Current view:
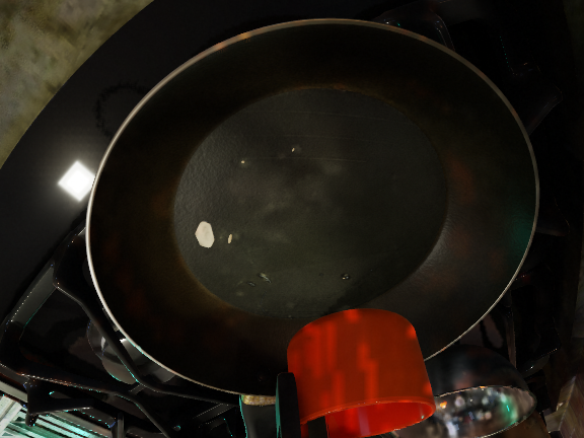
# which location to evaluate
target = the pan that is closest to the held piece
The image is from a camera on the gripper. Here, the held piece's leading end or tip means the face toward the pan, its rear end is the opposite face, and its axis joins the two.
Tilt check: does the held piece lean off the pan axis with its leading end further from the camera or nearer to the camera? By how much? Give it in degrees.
12° nearer

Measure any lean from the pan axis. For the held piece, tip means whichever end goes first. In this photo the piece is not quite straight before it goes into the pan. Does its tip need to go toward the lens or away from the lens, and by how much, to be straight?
Away from the lens, 12°

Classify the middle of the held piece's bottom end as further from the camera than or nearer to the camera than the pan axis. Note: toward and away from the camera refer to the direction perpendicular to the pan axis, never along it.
further
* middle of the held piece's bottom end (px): (350, 337)
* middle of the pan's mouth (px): (329, 270)
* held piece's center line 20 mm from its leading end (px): (358, 384)
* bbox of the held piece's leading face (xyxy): [289, 305, 409, 362]
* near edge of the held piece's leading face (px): (339, 308)
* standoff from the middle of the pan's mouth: 29.9 mm
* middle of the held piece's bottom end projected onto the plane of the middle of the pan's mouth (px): (334, 288)
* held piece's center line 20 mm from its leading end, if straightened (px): (362, 378)
